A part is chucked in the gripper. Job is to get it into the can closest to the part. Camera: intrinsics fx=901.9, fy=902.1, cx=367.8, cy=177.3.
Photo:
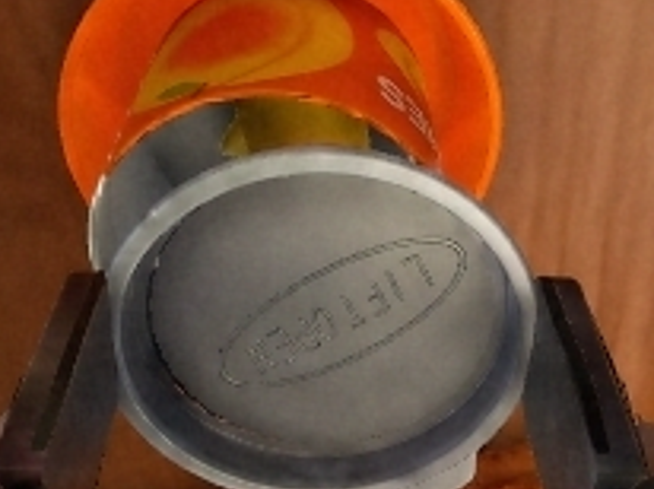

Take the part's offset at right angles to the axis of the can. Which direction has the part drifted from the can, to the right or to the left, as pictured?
It has drifted to the right.
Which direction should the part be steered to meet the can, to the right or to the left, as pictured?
It should be steered to the left.
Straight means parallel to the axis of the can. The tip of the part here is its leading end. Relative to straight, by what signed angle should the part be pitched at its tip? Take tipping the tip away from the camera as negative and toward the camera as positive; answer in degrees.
+4°
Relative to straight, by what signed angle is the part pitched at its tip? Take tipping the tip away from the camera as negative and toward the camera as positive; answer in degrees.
-4°
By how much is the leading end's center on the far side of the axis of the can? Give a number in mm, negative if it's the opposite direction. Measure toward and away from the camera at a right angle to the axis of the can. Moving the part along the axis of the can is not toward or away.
-2.7
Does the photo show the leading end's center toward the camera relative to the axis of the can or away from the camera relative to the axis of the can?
Toward
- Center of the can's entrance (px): (272, 253)
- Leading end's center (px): (322, 311)
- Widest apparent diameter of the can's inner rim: 353 px
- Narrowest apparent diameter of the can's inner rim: 282 px
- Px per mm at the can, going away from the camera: 4.6
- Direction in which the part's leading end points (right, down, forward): [-0.04, -0.47, 0.88]
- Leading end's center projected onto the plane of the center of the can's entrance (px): (323, 244)
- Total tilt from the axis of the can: 4°
